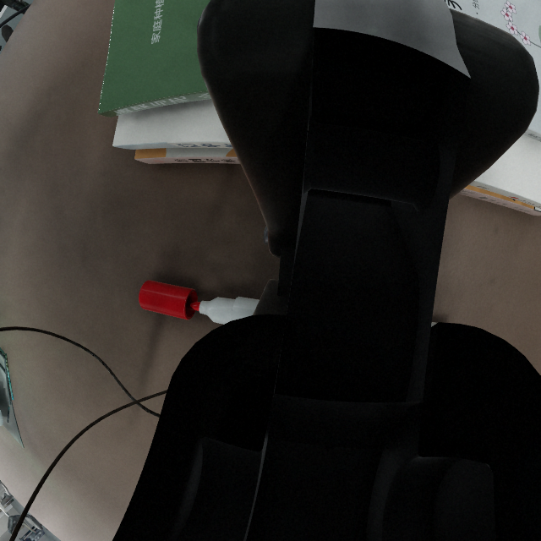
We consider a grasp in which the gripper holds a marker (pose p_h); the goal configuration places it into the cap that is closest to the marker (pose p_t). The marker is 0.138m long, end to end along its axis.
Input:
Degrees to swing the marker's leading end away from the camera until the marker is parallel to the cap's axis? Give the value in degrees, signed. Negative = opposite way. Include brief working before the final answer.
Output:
Leading end at (190, 304)
20 mm back along its center line: (227, 311)
If it were straight, that would be at (227, 312)
The difference has a component of 0.1 px away from the camera
At about 0.55 px/mm, that's 0.1 / 0.55 = 0.2 mm
Its tail end leans asin(0.2 / 20) = 1° that way, so its leading end points towards the camera
Final answer: 1

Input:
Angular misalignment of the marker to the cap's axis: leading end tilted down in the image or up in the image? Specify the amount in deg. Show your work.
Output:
Leading end at (190, 304)
20 mm back along its center line: (227, 311)
If it were straight, that would be at (227, 312)
The difference has a component of 0.8 px up in the image
At about 2.01 px/mm, that's 0.8 / 2.01 = 0.4 mm
Its tail end leans asin(0.4 / 20) = 1° that way, so its leading end points down in the image
Final answer: Down, 1°
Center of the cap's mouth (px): (191, 304)
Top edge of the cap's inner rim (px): (193, 291)
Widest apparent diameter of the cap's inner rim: 26 px
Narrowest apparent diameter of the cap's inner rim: 10 px
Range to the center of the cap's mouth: 15.0 cm
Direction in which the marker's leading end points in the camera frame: [-0.98, -0.13, 0.14]
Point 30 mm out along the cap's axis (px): (245, 315)
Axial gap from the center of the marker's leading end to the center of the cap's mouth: 1.3 mm
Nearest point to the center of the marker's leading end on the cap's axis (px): (193, 305)
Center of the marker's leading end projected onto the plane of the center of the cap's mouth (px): (188, 304)
